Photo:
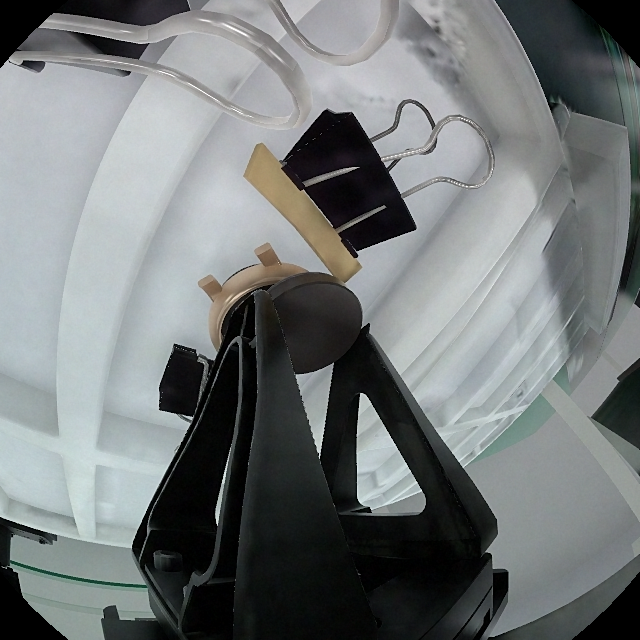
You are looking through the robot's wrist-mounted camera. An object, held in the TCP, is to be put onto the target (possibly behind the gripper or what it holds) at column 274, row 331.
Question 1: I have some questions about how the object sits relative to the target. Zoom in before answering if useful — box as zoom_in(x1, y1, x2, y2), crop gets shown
zoom_in(100, 200, 420, 520)
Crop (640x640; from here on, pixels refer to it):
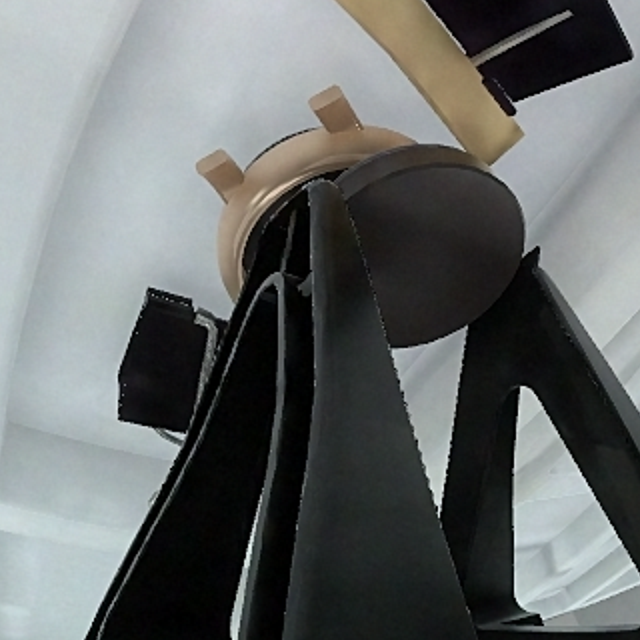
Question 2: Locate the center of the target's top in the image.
(349, 263)
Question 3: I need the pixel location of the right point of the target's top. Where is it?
(462, 213)
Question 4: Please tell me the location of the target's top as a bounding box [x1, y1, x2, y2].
[226, 152, 464, 350]
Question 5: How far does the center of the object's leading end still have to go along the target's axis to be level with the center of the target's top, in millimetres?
2.0 mm
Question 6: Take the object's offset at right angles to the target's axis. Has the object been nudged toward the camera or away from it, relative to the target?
Toward it
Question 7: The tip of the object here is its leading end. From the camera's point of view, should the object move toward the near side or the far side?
Toward the far side.
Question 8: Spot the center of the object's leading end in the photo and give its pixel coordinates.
(407, 240)
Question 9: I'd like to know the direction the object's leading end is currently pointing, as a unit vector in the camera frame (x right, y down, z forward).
[-0.35, -0.58, 0.74]
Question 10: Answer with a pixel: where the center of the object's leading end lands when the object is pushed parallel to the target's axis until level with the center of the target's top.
(403, 233)
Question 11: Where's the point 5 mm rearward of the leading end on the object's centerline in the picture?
(417, 260)
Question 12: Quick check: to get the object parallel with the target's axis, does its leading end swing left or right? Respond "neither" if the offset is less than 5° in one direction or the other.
neither
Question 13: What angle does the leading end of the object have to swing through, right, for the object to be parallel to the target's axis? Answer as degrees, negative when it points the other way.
0
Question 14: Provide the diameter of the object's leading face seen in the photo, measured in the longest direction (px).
216 px
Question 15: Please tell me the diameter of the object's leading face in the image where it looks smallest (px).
165 px
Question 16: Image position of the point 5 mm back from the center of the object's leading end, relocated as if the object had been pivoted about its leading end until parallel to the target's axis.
(417, 260)
